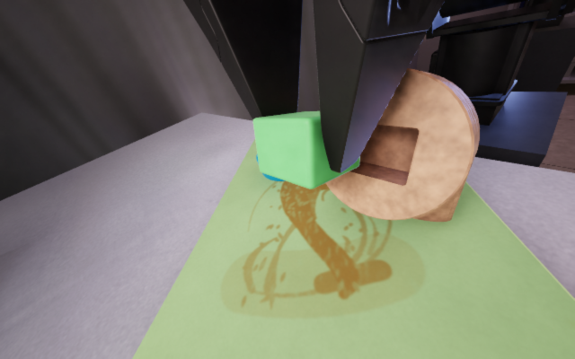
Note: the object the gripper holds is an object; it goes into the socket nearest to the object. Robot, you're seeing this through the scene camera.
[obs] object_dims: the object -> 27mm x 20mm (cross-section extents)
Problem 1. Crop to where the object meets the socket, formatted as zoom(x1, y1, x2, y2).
zoom(230, 0, 480, 250)
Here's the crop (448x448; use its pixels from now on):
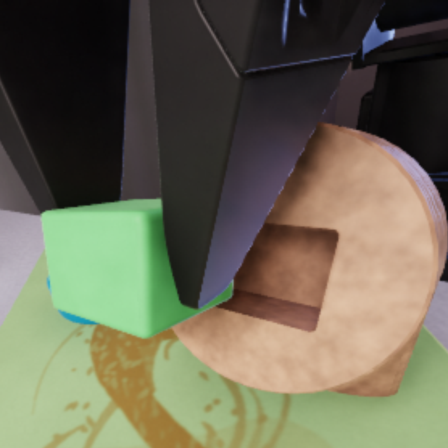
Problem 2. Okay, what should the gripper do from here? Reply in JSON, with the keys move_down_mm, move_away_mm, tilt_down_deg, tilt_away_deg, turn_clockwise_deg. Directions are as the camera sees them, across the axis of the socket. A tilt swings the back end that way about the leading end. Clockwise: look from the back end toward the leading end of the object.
{"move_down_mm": 11.0, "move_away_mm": -10.1, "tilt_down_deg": 0, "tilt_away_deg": -3, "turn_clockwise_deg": 4}
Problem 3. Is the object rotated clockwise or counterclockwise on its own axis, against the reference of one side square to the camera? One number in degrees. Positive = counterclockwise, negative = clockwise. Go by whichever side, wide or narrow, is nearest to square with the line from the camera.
-16
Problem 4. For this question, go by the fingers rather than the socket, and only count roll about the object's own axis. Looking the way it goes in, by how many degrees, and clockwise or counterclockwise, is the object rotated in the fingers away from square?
It's rotated 6° counterclockwise away from square.
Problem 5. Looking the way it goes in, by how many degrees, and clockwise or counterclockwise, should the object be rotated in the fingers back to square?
It should be rotated 6° clockwise back to square.
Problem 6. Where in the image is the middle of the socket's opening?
(255, 271)
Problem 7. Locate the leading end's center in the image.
(180, 245)
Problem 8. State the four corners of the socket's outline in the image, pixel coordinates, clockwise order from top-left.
(203, 217), (340, 229), (315, 333), (195, 301)
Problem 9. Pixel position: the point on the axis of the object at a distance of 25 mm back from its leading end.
(95, 268)
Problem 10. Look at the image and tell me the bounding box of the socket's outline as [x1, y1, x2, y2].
[195, 217, 340, 333]
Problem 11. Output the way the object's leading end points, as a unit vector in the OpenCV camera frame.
[0.74, -0.29, 0.60]
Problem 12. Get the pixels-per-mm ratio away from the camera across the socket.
4.6
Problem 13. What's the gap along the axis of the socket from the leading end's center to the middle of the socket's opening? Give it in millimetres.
8.3 mm
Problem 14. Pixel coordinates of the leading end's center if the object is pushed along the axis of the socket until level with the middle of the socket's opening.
(200, 239)
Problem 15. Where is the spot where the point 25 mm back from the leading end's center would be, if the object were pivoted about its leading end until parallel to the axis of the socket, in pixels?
(100, 267)
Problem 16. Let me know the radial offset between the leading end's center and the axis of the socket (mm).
14.9 mm
